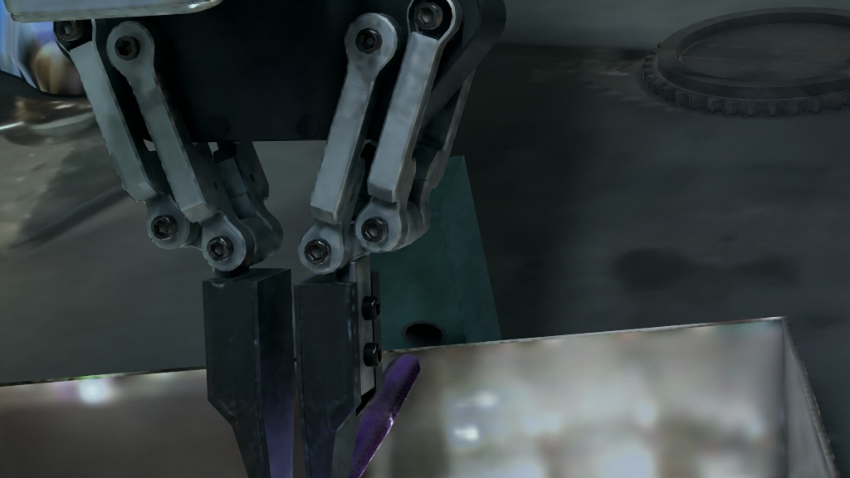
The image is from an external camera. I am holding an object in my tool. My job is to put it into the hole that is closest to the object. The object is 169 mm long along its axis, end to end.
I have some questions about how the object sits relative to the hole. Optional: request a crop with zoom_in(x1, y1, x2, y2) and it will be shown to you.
zoom_in(330, 250, 490, 410)
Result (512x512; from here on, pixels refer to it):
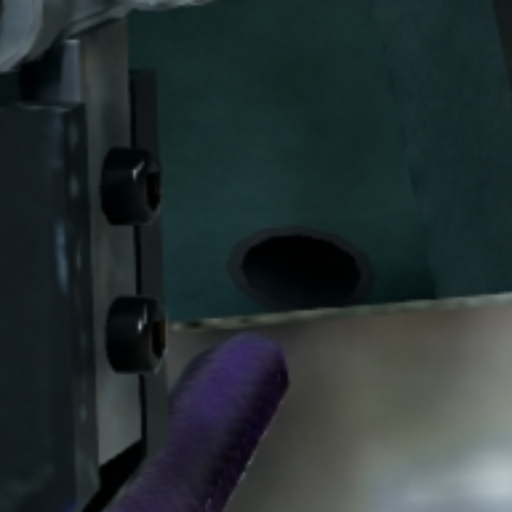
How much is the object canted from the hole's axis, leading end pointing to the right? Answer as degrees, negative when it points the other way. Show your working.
Leading end at (258, 344)
20 mm back along its center line: (186, 462)
If it were straight, that would be at (209, 469)
The difference has a component of 23.4 px to the left
At about 12.79 px/mm, that's 23.4 / 12.79 = 1.8 mm
Its rear end leans asin(1.8 / 20) = 5° that way, so its leading end points to the right
Final answer: 5
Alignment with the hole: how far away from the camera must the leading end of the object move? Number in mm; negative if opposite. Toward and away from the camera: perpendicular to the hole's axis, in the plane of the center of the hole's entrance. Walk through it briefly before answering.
Leading end at (258, 344), hole at (301, 271)
Gap along the axis ≈ 18.9 mm
Pushed straight in, it lands at (301, 235)
Its miss has a component of 33.4 px nearer to the camera
Scale that way ≈ 10.13 px/mm
Offset = 33.4 / 10.13 = 3.3 mm
Final answer: 3.3
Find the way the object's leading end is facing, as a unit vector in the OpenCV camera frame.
[0.27, -0.40, 0.87]
